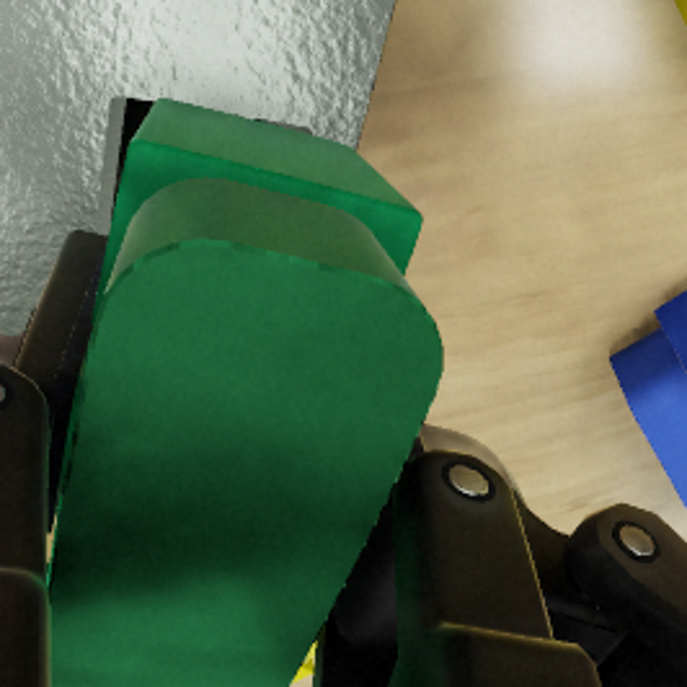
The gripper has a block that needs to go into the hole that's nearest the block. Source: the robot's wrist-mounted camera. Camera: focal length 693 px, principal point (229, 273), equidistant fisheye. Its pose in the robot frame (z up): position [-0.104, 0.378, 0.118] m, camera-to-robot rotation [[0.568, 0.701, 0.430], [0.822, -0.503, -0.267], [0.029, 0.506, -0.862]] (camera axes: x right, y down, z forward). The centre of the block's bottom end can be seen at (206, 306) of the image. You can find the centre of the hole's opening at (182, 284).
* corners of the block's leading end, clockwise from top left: (157, 95), (354, 146), (247, 473), (83, 439)
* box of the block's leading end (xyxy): [83, 95, 354, 473]
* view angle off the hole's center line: 31°
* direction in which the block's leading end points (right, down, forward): [-0.03, -0.36, 0.93]
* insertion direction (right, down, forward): [-0.03, -0.51, 0.86]
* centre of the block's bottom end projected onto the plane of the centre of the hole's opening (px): (206, 276)
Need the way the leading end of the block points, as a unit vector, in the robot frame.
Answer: [0.13, -0.10, -0.99]
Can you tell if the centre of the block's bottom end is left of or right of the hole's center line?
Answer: right
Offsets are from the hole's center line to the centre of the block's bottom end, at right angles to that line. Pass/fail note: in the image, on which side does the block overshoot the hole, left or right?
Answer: Right
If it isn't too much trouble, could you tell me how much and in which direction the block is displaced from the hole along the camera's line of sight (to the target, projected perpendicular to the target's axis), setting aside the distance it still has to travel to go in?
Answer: 2 mm toward the camera
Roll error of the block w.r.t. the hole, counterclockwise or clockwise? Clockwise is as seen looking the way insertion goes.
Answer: clockwise
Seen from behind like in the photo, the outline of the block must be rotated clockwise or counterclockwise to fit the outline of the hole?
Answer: counterclockwise
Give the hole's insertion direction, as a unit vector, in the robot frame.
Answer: [0.00, 0.00, -1.00]
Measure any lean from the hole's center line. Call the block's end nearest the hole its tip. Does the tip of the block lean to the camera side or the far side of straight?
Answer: It leans to the far side, by 9°.
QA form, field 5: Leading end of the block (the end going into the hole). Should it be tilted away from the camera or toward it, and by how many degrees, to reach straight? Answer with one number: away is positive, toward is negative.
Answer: -9°
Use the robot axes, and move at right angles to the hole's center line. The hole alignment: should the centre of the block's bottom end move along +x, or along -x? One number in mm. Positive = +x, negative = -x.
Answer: -1
